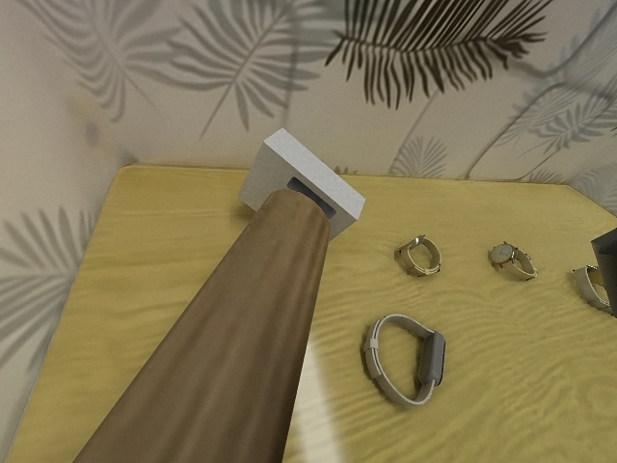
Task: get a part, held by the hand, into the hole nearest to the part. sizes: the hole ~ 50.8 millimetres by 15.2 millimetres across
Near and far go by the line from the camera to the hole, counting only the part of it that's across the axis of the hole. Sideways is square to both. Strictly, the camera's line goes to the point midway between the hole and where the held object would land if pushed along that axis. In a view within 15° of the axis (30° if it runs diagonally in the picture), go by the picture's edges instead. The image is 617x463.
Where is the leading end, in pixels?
[304, 203]
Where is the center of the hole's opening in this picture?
[311, 199]
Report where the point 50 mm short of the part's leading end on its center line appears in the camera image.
[286, 243]
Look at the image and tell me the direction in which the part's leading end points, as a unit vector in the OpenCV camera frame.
[0.20, -0.58, 0.79]
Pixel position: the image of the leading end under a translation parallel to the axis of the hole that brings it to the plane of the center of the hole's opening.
[316, 186]
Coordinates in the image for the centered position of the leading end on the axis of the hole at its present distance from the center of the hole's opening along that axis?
[299, 216]
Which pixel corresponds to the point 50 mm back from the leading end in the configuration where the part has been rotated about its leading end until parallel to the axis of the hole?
[274, 246]
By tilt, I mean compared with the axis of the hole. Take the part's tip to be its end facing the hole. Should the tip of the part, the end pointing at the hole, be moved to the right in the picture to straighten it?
Yes
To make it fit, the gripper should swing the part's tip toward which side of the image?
Right
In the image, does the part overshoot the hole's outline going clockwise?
No.
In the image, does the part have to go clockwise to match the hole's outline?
Yes.
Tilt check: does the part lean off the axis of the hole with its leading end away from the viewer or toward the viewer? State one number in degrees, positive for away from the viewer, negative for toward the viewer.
10
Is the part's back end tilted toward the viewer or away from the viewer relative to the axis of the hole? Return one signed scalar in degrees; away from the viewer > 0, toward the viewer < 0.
-10
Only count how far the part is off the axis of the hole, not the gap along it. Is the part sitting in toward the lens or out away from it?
in
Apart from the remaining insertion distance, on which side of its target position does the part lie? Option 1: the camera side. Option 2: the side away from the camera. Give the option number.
1
